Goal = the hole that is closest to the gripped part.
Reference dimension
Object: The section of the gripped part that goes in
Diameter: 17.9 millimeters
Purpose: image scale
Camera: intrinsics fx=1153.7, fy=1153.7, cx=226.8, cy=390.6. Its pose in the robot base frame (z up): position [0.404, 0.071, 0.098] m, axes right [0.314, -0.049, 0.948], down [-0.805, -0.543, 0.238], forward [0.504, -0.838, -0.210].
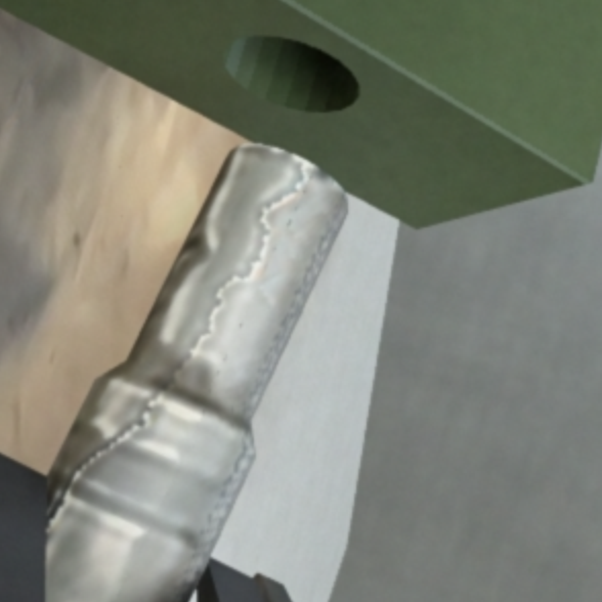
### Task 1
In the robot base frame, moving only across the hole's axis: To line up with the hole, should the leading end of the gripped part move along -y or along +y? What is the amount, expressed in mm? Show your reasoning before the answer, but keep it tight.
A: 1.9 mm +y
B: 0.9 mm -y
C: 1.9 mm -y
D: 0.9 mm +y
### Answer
Move right ≈ -3.8 mm, along [0.07, -0.22, 0.97]
Move farther from the camera ≈ -0.1 mm, along [0.32, -0.92, -0.23]
y: -3.8 × -0.22 + -0.1 × -0.92 = 0.9 mm
Answer: D
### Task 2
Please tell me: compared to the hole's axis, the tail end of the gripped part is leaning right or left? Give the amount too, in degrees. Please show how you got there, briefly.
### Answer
Leading end at (289, 179)
50 mm back along its center line: (127, 519)
If it were straight, that would be at (182, 539)
The difference has a component of 58.3 px left
At about 7.96 px/mm, that's 58.3 / 7.96 = 7.3 mm
Its tail end leans asin(7.3 / 50) = 8° that way, so its leading end points right
Answer: Left, 8°
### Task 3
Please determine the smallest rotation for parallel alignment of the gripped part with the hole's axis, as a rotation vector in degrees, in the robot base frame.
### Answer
[-3, 8, 1]
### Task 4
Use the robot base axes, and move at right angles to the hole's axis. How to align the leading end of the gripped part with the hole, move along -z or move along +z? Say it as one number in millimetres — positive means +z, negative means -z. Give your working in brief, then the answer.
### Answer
Move right ≈ -3.8 mm, along [0.07, -0.22, 0.97]
Move farther from the camera ≈ -0.1 mm, along [0.32, -0.92, -0.23]
z: -3.8 × 0.97 + -0.1 × -0.23 = -3.7 mm
Answer: -3.7
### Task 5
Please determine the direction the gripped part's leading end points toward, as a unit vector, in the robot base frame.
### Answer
[0.94, 0.31, 0.15]
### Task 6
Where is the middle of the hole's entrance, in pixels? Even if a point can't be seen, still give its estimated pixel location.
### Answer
(291, 76)
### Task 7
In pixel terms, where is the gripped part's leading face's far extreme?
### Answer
(282, 201)
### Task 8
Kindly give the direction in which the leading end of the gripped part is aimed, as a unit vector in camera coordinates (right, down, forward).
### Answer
[0.42, -0.89, 0.18]
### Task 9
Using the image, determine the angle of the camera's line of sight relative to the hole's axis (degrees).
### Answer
63°
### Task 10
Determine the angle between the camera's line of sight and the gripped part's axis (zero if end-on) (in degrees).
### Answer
69°
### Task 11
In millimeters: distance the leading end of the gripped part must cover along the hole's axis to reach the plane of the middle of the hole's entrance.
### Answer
14.4 mm
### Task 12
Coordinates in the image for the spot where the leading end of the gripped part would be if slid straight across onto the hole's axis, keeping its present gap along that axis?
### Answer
(262, 170)
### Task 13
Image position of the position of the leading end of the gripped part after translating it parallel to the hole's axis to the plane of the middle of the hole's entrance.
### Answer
(318, 84)
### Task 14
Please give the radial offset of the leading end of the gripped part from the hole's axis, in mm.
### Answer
3.8 mm
